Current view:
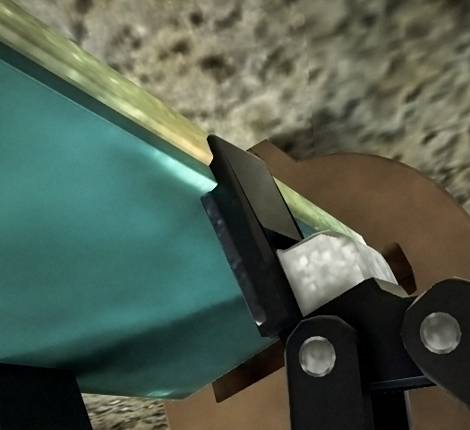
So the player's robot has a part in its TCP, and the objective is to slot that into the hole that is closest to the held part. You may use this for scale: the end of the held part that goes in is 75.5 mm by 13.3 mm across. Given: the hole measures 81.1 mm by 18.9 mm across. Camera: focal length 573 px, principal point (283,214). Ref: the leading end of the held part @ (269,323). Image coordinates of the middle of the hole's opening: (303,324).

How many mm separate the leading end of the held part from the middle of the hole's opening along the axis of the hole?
23.1 mm
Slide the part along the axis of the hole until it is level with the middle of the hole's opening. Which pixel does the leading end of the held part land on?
(307,338)
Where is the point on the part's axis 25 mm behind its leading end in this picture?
(217,308)
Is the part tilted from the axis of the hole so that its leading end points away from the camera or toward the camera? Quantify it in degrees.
1 deg away
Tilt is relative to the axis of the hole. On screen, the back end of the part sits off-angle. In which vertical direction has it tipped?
Down
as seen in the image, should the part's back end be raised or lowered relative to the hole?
it should be raised.
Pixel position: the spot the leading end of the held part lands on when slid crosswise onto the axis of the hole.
(265,307)
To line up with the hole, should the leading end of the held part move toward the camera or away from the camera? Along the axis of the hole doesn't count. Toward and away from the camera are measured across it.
away
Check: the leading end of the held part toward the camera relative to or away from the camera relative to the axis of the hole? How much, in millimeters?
3.4 mm toward
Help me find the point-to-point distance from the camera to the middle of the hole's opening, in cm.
19.3 cm
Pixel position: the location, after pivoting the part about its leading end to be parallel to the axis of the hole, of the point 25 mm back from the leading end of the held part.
(218,302)
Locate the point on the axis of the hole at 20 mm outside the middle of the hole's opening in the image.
(271,310)
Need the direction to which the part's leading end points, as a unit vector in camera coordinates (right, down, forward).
[0.53, 0.30, 0.79]
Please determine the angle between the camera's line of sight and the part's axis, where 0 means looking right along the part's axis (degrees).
35
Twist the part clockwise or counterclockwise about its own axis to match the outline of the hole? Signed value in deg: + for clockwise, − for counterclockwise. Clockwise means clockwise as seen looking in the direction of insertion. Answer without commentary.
1
